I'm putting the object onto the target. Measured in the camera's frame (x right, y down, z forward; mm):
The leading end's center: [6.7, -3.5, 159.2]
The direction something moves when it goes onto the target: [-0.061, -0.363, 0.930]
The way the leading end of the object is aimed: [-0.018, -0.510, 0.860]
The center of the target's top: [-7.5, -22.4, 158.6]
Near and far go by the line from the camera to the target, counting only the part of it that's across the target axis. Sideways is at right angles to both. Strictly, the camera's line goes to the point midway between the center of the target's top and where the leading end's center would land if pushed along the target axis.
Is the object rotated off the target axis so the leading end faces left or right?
right
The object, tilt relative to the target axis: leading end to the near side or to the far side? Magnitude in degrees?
near side, 9°
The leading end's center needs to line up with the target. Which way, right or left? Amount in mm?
left, 10.1 mm
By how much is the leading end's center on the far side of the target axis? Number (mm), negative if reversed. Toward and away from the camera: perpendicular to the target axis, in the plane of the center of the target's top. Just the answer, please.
20.2
